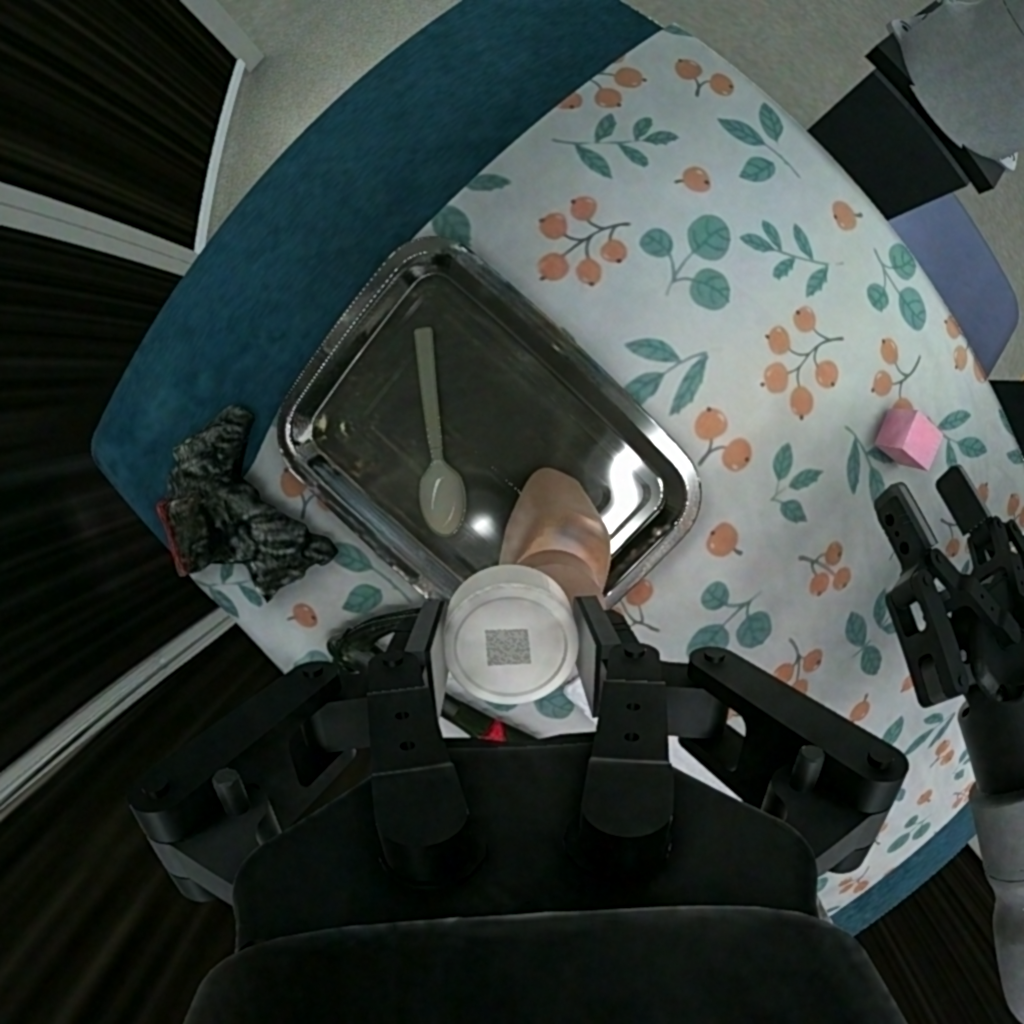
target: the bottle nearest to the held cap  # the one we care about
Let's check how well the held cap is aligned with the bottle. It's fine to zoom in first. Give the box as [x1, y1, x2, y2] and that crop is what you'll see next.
[310, 430, 650, 770]
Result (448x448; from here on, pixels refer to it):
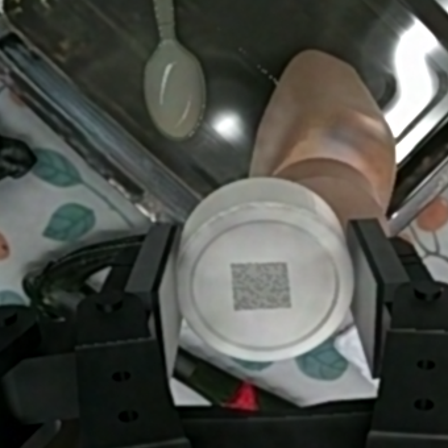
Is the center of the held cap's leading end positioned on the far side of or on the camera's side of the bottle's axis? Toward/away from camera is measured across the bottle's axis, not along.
camera's side
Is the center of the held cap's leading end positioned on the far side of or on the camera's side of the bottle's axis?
camera's side
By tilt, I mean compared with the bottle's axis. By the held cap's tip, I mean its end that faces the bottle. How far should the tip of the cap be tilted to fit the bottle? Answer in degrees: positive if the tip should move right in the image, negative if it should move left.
+4°
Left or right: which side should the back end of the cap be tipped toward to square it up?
Left
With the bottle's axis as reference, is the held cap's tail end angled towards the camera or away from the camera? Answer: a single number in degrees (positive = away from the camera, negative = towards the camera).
0
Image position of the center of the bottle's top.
(321, 242)
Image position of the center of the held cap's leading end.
(262, 255)
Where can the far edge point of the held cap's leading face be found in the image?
(264, 326)
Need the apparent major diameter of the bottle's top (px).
137
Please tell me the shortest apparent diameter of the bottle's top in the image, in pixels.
124
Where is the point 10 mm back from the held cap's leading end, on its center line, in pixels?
(263, 273)
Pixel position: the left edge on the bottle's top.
(252, 243)
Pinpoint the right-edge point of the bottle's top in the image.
(390, 240)
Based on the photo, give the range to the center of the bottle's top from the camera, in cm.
17.8 cm
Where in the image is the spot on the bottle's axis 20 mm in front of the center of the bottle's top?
(325, 275)
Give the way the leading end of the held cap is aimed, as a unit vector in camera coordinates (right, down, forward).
[-0.03, -0.21, 0.98]
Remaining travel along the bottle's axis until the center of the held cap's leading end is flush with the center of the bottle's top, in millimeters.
13 mm
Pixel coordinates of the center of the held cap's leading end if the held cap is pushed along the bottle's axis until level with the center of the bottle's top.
(264, 235)
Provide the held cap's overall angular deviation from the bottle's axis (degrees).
4
